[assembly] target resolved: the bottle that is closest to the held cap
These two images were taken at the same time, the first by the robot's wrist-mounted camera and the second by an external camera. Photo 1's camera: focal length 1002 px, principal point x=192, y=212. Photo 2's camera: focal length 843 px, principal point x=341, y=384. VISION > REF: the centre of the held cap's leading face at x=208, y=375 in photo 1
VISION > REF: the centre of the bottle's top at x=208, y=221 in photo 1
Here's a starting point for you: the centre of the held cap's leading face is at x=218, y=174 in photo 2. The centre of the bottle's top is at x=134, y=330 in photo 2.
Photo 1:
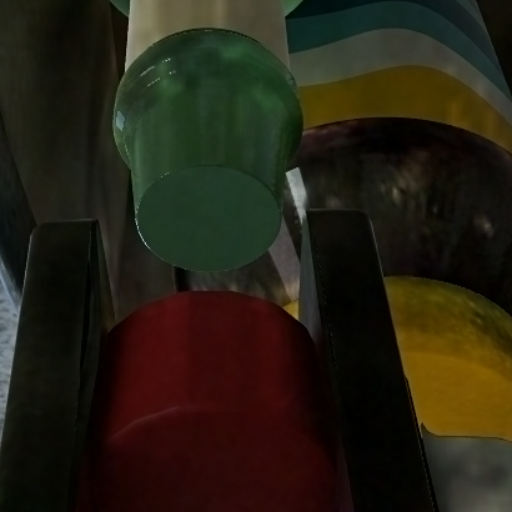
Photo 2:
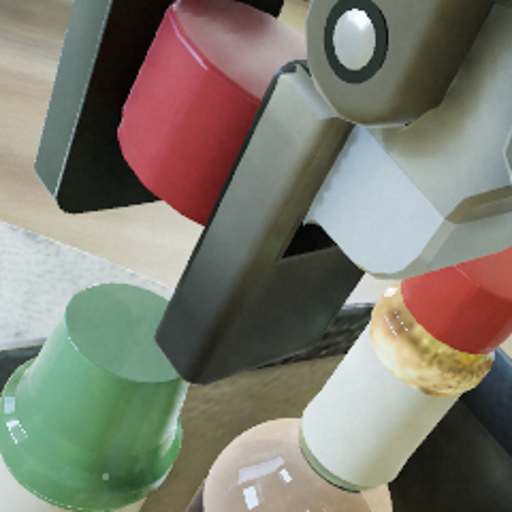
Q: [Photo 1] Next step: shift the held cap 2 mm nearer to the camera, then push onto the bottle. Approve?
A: No. That move goes the wrong way. Swing the held cap's tail end 4° further from the camera, pivoting on its leading end. Shift the held cap 2 mm further from the camera. Then slide it straight on.
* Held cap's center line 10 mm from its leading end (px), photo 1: x=210, y=454
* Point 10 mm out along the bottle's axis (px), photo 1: x=208, y=280
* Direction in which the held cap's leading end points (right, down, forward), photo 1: [-0.01, -0.61, 0.80]
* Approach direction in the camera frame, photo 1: [0.01, -0.67, 0.75]
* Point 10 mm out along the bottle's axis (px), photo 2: x=160, y=274
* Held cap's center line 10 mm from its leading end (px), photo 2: x=259, y=100
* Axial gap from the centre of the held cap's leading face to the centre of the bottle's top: 25 mm
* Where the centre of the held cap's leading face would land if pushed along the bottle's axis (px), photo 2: x=147, y=328
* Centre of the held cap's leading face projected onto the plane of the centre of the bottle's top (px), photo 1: x=208, y=209
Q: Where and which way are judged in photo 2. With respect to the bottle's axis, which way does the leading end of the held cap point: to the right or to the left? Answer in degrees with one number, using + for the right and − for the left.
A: -4
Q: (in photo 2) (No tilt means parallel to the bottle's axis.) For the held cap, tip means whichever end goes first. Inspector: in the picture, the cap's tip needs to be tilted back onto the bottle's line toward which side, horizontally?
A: Right
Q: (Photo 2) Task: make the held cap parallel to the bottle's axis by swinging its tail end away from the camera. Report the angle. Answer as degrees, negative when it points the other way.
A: -2
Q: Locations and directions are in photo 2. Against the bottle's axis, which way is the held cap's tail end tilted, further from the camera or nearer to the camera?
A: Further
